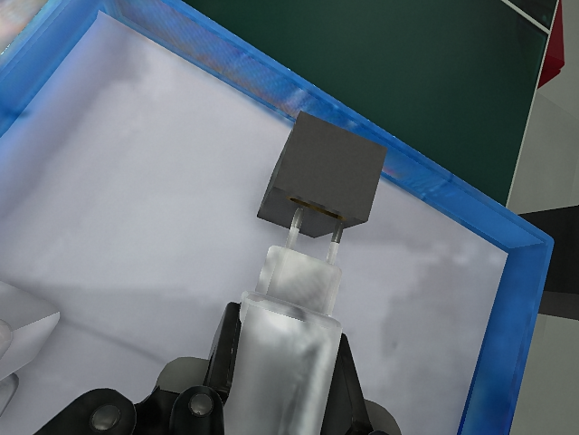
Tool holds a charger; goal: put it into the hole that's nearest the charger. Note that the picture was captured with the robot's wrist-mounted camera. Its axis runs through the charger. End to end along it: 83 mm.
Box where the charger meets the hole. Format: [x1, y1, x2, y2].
[190, 145, 480, 435]
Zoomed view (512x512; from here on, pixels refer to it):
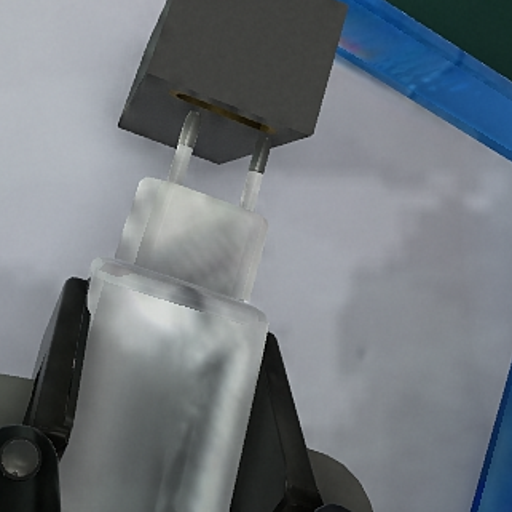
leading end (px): (231, 124)
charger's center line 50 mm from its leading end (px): (169, 333)
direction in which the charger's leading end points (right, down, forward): [0.30, -0.93, 0.23]

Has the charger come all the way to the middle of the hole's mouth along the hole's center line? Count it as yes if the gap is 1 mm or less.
yes
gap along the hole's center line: 1 mm
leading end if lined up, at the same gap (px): (222, 114)
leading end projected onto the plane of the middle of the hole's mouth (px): (231, 122)

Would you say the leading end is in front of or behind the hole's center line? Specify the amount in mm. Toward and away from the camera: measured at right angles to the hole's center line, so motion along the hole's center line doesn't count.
behind, 6 mm

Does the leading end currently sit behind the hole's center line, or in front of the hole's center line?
behind

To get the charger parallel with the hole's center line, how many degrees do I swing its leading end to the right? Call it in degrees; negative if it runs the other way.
1

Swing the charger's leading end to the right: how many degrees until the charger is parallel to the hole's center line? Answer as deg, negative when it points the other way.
1

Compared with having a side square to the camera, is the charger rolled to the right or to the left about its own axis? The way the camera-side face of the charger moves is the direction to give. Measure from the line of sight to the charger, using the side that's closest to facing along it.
right

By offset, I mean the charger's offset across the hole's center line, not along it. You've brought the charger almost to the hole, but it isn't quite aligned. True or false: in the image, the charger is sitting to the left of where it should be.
False

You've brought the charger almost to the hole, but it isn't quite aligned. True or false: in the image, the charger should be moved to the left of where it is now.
True
